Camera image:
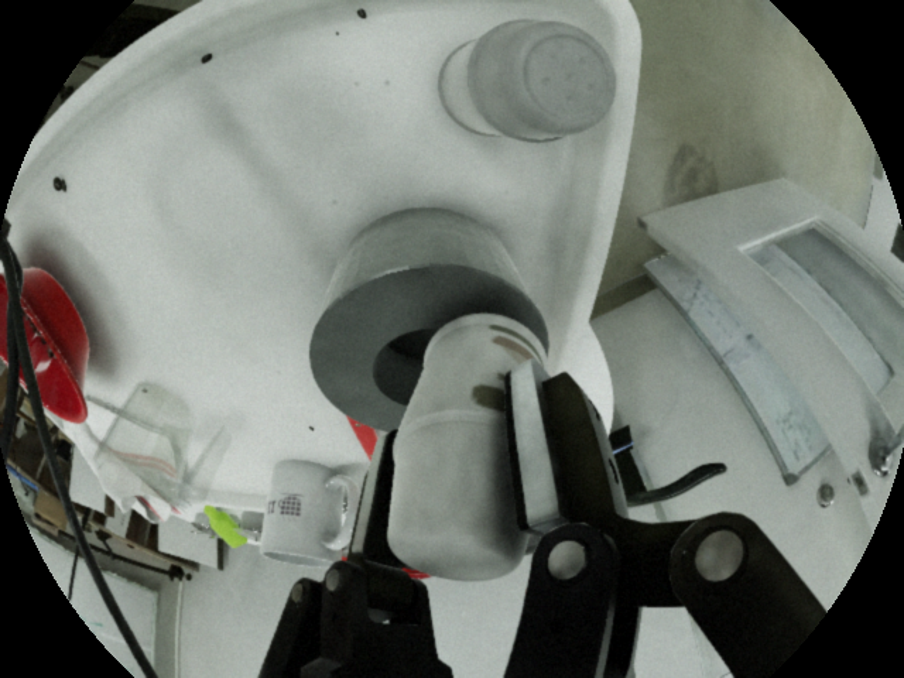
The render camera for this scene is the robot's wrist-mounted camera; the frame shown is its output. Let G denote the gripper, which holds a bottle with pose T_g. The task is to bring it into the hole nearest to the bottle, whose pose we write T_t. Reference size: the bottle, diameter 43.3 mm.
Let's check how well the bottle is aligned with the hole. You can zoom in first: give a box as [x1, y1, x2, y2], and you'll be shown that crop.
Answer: [190, 150, 690, 650]
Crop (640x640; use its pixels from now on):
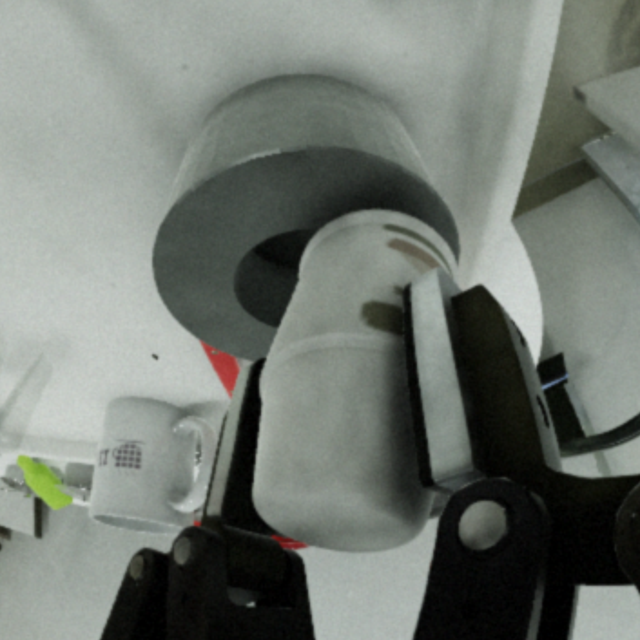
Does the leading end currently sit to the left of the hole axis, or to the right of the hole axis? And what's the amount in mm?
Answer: right, 20.2 mm
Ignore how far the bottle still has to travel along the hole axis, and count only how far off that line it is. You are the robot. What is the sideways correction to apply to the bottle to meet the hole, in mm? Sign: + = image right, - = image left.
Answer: -20.2 mm
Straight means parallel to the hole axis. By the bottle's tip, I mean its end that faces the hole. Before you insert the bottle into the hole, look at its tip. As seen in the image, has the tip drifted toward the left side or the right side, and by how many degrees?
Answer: The right side, 14.2 degrees
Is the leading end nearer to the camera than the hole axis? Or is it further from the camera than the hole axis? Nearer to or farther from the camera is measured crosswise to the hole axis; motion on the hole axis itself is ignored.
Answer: nearer
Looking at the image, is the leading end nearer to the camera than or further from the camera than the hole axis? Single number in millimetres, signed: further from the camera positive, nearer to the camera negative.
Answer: -11.1
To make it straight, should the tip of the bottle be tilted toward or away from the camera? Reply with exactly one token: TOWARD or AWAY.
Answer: TOWARD
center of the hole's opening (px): (308, 286)
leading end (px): (378, 280)
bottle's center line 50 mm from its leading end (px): (353, 433)
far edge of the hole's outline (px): (319, 329)
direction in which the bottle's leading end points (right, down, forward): [0.17, -0.47, 0.86]
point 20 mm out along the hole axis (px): (313, 339)
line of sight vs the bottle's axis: 34.0°
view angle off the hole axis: 47.9°
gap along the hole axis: 12.2 mm
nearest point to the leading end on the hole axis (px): (311, 317)
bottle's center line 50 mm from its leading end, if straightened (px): (420, 458)
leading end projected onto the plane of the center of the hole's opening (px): (370, 250)
